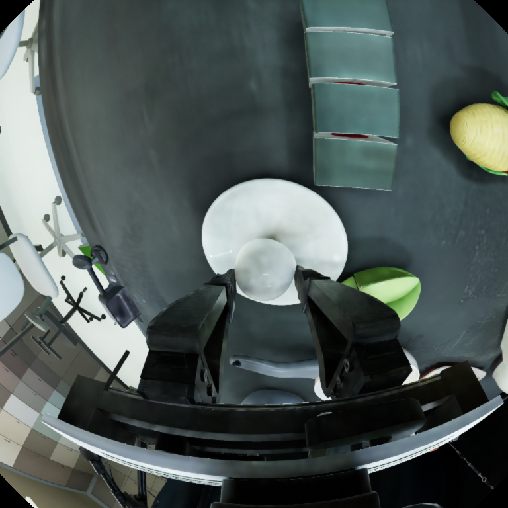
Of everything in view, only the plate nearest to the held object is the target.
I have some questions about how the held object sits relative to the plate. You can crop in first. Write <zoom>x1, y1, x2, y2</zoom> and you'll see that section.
<zoom>190, 140, 410, 360</zoom>
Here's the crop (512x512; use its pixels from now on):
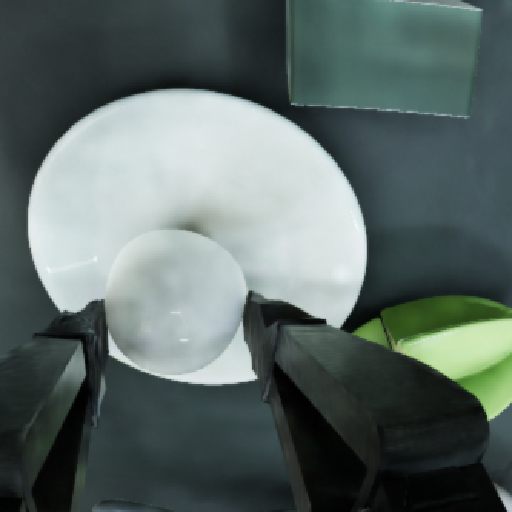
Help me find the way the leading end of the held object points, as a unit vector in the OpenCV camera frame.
[0.22, -0.56, 0.80]
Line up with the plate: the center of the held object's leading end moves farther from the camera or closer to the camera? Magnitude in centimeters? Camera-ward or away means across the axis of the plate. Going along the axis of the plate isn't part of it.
0.3 cm closer
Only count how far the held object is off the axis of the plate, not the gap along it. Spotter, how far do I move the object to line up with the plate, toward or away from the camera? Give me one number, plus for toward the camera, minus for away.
+3 mm
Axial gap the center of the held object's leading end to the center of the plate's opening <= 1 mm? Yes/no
No
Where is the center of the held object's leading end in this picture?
(178, 286)
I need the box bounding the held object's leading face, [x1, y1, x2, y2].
[113, 227, 246, 337]
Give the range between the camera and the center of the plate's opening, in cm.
15.4 cm
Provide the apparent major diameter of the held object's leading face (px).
136
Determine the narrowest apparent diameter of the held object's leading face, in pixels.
107
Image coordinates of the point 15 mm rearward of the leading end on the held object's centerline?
(167, 321)
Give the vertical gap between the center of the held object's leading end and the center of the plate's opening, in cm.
0.8
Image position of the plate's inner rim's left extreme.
(40, 220)
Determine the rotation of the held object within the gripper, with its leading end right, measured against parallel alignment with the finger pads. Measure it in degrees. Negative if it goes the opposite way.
12
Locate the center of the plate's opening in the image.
(187, 262)
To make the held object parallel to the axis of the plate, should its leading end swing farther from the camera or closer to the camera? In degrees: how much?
0 degrees
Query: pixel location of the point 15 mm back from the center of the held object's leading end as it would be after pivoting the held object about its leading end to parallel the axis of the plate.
(168, 321)
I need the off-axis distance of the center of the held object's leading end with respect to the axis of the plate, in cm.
0.4
